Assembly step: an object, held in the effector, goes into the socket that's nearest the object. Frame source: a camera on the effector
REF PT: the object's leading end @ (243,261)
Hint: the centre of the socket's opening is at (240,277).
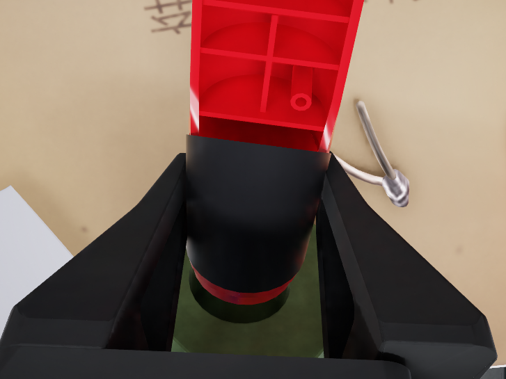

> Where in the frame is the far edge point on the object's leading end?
(249,223)
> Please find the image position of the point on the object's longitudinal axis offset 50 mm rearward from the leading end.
(258,149)
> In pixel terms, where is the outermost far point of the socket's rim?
(246,238)
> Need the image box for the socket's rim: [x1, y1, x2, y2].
[189, 238, 290, 323]
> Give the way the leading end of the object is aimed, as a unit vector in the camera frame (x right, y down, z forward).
[-0.09, 0.73, 0.68]
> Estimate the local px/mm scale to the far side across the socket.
2.1
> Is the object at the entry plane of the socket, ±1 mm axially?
no
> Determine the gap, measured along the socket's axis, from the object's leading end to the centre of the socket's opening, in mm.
27.9 mm
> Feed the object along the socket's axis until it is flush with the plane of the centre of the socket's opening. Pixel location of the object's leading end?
(237,306)
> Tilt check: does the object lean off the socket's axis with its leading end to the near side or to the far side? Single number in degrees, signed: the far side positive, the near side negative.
-1
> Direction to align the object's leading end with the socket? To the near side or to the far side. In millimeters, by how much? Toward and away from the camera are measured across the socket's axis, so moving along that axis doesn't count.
far side, 13.1 mm
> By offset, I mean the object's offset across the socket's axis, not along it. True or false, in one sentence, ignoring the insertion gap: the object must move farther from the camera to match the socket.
True, it must move farther from the camera.
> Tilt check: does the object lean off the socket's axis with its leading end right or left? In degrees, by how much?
right, 1 degree
